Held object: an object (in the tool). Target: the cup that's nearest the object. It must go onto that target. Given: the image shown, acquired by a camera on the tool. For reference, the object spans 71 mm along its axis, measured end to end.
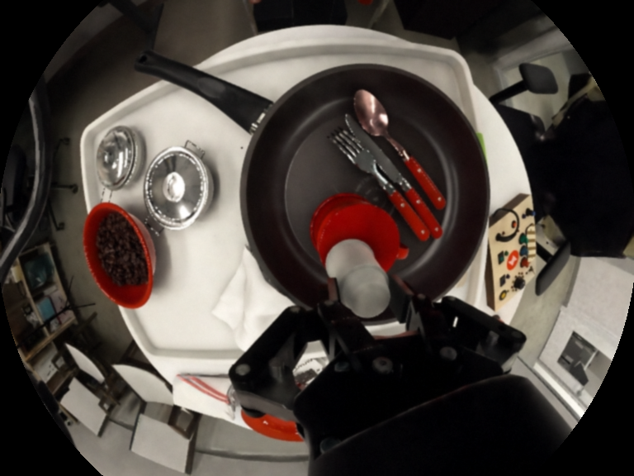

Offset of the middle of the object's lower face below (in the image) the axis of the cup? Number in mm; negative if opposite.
14.1
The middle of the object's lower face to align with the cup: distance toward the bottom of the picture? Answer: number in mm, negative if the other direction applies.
-14.1
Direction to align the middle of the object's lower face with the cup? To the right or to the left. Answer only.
Right
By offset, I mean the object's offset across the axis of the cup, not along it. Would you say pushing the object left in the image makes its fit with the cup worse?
Yes
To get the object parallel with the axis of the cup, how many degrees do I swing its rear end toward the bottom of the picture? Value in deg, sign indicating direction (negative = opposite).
-1
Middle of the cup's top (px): [361, 246]
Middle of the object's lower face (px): [350, 262]
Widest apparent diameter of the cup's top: 84 px
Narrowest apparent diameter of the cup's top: 78 px
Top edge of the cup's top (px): [363, 203]
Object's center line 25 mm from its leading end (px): [356, 273]
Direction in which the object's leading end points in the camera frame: [-0.06, -0.26, 0.96]
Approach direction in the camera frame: [-0.06, -0.25, 0.97]
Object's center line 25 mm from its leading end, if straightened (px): [356, 273]
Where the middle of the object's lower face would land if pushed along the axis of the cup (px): [349, 260]
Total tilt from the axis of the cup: 1 degree
